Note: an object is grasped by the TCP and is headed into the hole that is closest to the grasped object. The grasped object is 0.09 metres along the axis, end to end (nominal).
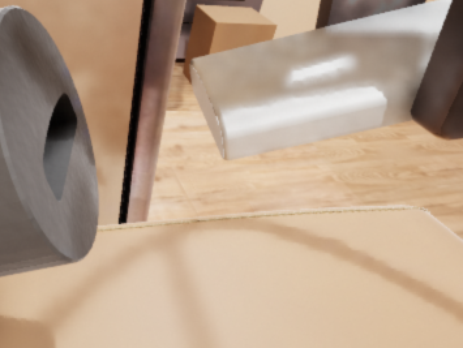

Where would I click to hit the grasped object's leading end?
(203, 99)
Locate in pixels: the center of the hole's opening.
(61, 136)
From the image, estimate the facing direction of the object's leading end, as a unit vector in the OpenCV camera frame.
[-0.97, 0.22, 0.06]
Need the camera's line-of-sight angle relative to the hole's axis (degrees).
73°
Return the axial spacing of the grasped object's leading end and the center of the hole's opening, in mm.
31 mm
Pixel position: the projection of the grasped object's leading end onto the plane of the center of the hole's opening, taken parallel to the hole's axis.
(56, 133)
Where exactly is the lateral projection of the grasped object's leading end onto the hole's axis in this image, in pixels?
(202, 103)
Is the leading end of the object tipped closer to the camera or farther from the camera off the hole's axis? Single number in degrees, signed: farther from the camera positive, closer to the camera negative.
-2
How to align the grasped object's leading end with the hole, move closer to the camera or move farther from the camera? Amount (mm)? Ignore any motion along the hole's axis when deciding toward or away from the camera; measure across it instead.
farther, 3 mm
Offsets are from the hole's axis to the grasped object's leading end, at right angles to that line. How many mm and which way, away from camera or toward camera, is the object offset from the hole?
3 mm toward the camera.
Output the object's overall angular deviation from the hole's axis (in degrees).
2°
